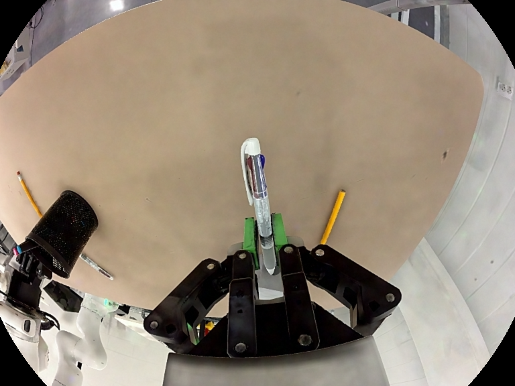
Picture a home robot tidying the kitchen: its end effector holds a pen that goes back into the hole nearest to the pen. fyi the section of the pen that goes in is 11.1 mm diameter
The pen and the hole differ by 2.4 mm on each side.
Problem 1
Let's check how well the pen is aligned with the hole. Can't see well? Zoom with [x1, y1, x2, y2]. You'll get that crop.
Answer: [230, 220, 330, 320]
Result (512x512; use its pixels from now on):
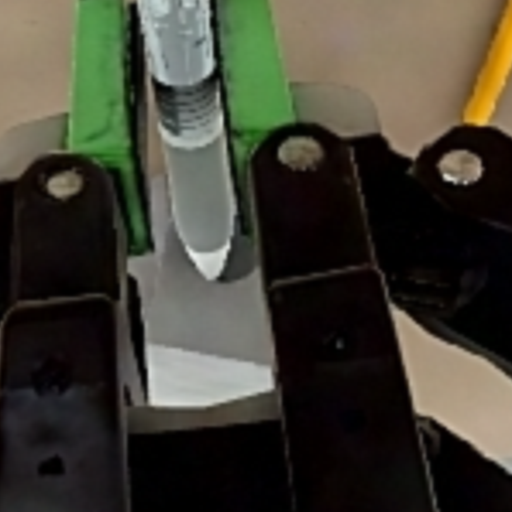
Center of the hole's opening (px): (225, 247)
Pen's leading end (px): (211, 272)
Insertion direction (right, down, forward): [-0.05, 0.67, 0.74]
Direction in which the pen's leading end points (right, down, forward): [0.12, 0.80, 0.59]
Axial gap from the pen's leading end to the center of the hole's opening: 2.4 mm
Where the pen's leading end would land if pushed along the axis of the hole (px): (210, 276)
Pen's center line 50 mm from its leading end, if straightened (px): (245, 174)

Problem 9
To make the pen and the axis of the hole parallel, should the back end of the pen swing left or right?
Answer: Right

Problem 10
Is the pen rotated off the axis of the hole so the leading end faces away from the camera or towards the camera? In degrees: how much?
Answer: Towards, 8°

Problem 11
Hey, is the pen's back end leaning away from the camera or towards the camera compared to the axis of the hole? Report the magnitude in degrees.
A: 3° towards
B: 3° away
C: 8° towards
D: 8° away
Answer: D

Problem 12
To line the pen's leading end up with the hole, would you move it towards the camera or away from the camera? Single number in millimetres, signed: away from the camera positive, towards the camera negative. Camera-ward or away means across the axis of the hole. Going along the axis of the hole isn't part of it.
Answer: +7.4

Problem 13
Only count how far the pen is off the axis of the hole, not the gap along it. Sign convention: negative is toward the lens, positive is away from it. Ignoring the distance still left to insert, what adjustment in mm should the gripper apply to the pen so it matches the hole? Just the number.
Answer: 7.4
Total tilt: 15°
